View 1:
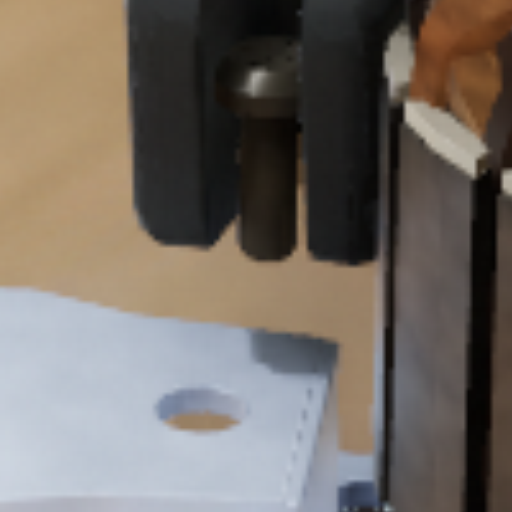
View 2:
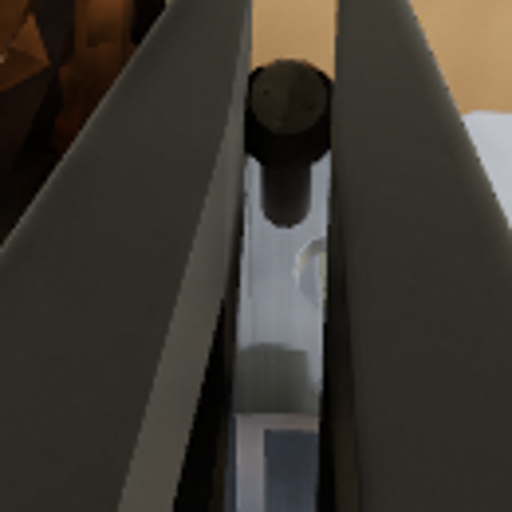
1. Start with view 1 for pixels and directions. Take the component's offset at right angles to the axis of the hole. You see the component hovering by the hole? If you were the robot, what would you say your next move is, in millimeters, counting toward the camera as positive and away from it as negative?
+1 mm
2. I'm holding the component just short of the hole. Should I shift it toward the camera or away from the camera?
I should shift it toward the camera.
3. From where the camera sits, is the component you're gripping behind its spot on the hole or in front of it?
Behind
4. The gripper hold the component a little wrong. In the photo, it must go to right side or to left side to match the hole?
Left side
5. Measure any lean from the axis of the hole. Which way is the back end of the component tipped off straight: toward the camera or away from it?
The back end is tipped away from the camera.
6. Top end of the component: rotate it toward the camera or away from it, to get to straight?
Toward
